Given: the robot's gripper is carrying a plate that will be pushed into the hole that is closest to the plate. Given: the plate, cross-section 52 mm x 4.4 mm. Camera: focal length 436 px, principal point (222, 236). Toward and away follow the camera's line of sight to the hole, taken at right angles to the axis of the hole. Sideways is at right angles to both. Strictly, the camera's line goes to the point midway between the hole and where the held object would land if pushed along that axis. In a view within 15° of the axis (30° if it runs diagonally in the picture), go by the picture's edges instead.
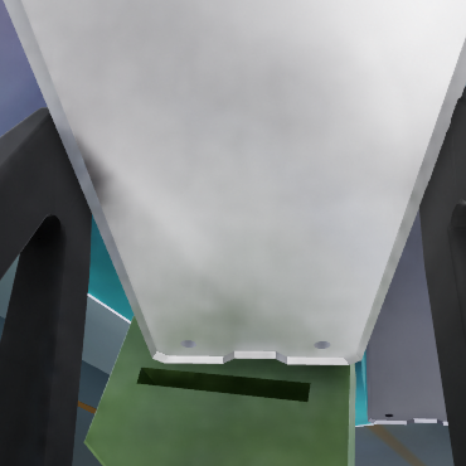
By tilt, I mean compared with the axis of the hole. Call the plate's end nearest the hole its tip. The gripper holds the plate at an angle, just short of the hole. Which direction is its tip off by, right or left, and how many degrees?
Left, 9 degrees
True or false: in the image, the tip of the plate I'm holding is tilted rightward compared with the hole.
False
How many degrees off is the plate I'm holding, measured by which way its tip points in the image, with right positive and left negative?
-9°
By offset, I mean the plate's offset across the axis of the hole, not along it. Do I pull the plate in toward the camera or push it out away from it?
Push it out away from the camera, 7.9 mm.
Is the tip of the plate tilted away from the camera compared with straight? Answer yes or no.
yes
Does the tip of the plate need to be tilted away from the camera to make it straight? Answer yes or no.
no
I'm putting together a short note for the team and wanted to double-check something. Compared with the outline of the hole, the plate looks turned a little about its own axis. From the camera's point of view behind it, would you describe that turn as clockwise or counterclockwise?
Counterclockwise
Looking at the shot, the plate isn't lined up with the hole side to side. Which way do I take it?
Left
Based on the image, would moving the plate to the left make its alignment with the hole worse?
No
